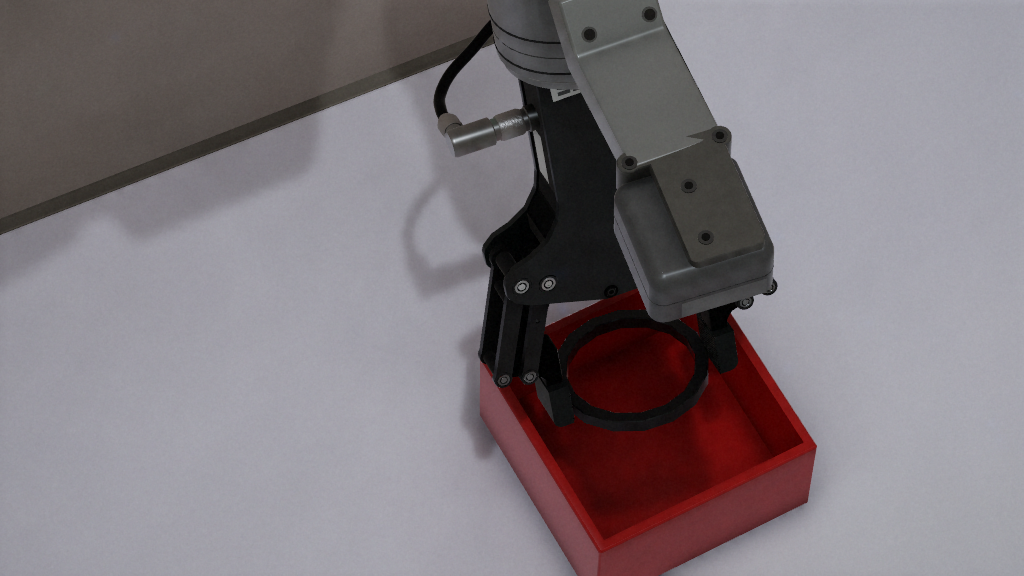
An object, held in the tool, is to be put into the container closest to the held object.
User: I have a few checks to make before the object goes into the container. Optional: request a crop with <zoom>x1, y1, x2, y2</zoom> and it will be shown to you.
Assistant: <zoom>340, 16, 900, 576</zoom>
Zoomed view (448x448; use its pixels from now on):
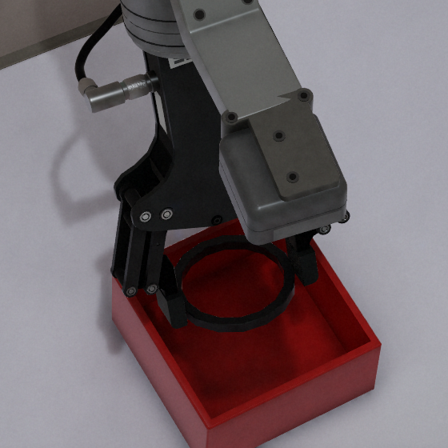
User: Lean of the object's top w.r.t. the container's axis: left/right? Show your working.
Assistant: Leading end at [233, 287]
10 mm back along its center line: [231, 272]
If it were straight, that would be at [234, 276]
The difference has a component of 2.7 px left
At about 2.21 px/mm, that's 2.7 / 2.21 = 1.2 mm
Its top leans asin(1.2 / 10) = 7° that way, so its leading end points right
Answer: Left
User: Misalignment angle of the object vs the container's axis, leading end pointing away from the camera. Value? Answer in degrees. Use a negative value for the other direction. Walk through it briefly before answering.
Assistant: Leading end at [233, 287]
10 mm back along its center line: [231, 272]
If it were straight, that would be at [234, 276]
The difference has a component of 4.8 px farther from the camera
At about 1.94 px/mm, that's 4.8 / 1.94 = 2.5 mm
Its top leans asin(2.5 / 10) = 14° that way, so its leading end points closer to the camera
Answer: -14
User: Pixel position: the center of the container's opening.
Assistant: [246, 308]
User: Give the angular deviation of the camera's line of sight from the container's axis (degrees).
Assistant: 28
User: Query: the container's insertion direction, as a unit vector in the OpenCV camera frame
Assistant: [-0.01, 0.49, 0.87]
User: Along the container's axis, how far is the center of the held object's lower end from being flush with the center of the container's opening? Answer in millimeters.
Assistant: 19.7 mm
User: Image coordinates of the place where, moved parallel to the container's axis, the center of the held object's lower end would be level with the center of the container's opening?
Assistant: [231, 307]
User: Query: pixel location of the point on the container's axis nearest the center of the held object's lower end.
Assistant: [248, 287]
